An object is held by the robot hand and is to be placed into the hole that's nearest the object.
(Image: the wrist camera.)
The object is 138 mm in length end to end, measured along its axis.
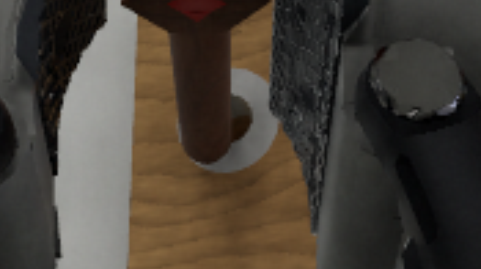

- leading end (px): (206, 144)
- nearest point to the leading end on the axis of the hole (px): (223, 112)
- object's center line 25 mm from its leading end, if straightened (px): (171, 100)

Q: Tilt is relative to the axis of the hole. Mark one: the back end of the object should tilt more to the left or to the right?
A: left

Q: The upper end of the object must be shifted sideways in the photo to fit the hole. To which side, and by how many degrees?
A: Left, 15°
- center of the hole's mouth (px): (227, 118)
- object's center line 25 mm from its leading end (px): (203, 98)
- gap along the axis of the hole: 3.4 mm

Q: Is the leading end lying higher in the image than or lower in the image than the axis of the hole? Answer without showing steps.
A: lower

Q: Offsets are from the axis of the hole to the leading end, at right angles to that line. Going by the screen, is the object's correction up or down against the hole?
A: The correction is up on the screen.
